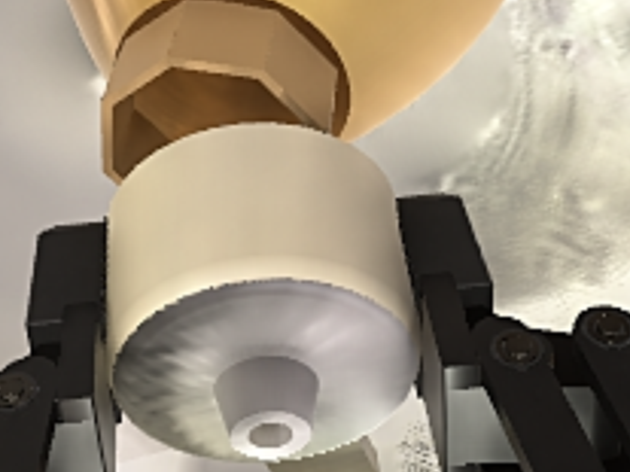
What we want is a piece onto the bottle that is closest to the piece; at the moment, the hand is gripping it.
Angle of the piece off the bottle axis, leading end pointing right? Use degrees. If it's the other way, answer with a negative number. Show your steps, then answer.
Leading end at [251, 219]
30 mm back along its center line: [268, 427]
If it were straight, that would be at [209, 411]
The difference has a component of 61.8 px right
At about 9.17 px/mm, that's 61.8 / 9.17 = 6.7 mm
Its rear end leans asin(6.7 / 30) = 13° that way, so its leading end points left
So: -13

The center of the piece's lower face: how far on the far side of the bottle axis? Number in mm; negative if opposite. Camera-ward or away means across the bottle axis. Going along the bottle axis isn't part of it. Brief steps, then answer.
Leading end at [251, 219], bottle at [211, 152]
Gap along the axis ≈ 5.8 mm
Pushed straight on, it lands at [258, 188]
Its miss has a component of 22.8 px farther from the camera
Scale that way ≈ 5.7 px/mm
Offset = 22.8 / 5.7 = 4.0 mm
So: +4.0

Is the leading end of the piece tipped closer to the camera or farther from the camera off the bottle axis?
Closer

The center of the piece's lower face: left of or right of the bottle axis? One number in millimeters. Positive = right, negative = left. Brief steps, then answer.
Leading end at [251, 219], bottle at [211, 152]
Gap along the axis ≈ 5.8 mm
Pushed straight on, it lands at [258, 188]
Its miss has a component of 54.2 px right
Scale that way ≈ 7.69 px/mm
Offset = 54.2 / 7.69 = 7.0 mm
So: +7.0
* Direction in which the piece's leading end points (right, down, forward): [-0.04, -0.60, 0.80]
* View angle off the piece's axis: 49°
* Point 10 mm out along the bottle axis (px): [197, 206]
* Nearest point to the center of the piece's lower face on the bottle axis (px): [203, 183]
